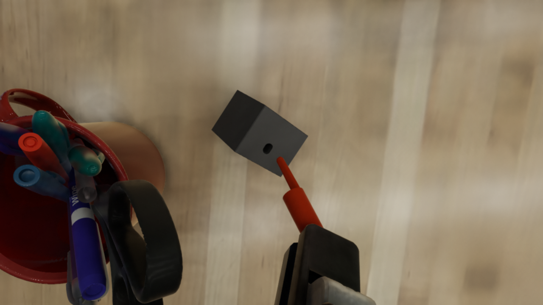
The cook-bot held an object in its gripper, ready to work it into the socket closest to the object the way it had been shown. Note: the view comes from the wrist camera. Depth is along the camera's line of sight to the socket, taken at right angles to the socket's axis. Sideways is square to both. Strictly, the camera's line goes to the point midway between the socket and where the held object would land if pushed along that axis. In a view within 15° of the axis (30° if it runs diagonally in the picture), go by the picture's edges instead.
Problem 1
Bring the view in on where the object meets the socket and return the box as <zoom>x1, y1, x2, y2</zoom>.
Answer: <zoom>200, 90, 320, 210</zoom>
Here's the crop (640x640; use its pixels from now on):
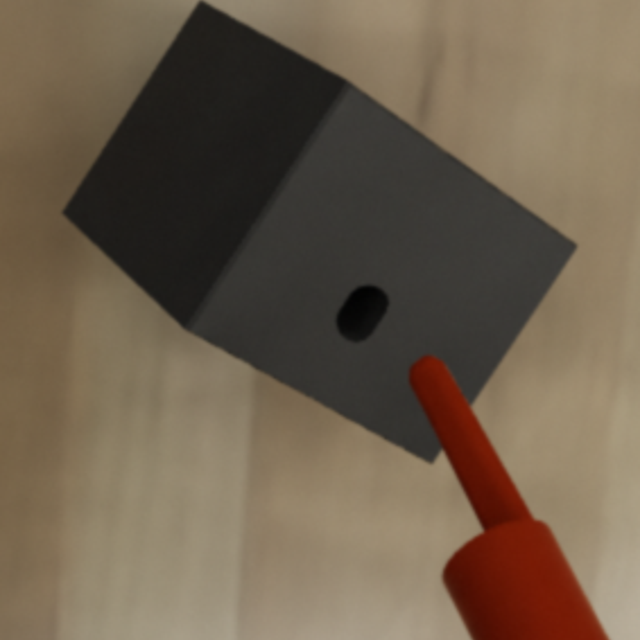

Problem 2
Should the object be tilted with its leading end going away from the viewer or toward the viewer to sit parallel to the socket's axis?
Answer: Away

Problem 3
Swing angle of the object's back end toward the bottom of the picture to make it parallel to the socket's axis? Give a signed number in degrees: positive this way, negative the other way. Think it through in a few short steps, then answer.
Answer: Leading end at (421, 362)
20 mm back along its center line: (515, 540)
If it were straight, that would be at (545, 458)
The difference has a component of 84.5 px toward the bottom of the picture
At about 12.32 px/mm, that's 84.5 / 12.32 = 6.9 mm
Its back end leans asin(6.9 / 20) = 20° that way, so its leading end points toward the top of the picture
Final answer: -20

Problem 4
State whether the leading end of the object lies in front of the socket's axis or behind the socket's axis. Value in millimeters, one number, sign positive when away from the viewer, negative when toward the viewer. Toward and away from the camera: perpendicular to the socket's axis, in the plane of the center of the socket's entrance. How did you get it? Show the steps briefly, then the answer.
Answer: Leading end at (421, 362), socket at (361, 313)
Gap along the axis ≈ 22.0 mm
Pushed straight in, it lands at (311, 277)
Its miss has a component of 61.7 px toward the viewer
Scale that way ≈ 8.15 px/mm
Offset = 61.7 / 8.15 = 7.6 mm
Final answer: -7.6
